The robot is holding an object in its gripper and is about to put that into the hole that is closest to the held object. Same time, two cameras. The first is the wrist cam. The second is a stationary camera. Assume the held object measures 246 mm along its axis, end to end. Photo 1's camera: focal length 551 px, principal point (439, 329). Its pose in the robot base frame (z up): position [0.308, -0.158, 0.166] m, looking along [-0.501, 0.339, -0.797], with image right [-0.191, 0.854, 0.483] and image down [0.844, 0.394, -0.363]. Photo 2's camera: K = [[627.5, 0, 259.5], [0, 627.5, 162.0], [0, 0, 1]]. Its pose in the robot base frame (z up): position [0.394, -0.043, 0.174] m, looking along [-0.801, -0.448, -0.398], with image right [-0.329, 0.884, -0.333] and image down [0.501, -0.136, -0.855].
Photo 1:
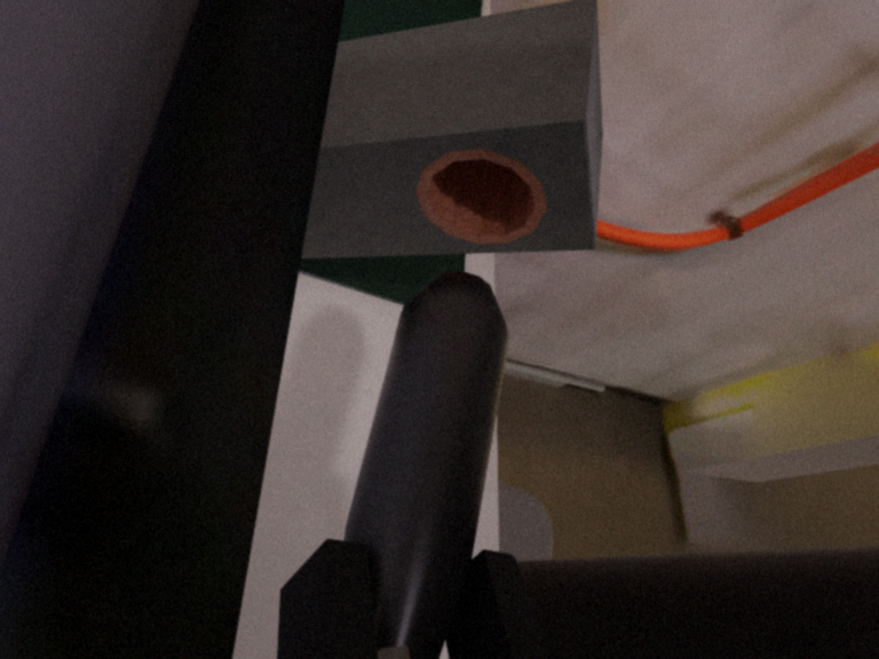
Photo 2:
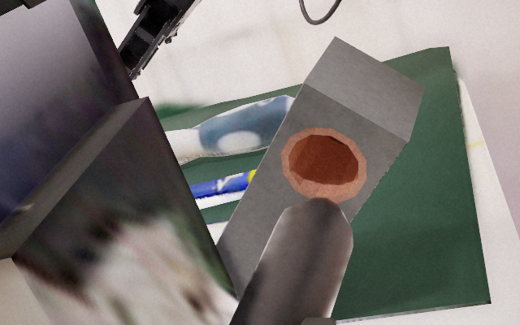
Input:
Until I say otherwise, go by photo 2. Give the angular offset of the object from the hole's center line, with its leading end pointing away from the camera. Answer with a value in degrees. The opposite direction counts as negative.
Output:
-1

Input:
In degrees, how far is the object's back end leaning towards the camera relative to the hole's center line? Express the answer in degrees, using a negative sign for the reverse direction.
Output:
-1

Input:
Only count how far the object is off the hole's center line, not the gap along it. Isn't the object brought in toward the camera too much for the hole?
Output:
No

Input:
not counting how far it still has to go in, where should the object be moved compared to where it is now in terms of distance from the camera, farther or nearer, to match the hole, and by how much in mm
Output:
nearer, 3.2 mm
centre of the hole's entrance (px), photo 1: (480, 201)
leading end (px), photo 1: (462, 289)
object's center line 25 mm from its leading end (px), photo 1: (439, 392)
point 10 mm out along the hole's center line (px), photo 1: (473, 234)
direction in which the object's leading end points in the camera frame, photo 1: [0.20, -0.86, 0.47]
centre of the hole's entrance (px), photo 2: (323, 166)
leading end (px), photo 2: (322, 215)
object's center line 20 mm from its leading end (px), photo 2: (306, 256)
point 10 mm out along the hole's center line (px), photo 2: (315, 182)
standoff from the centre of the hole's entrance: 19.9 mm
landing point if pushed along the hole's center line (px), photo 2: (336, 181)
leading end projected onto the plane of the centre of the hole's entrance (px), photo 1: (476, 221)
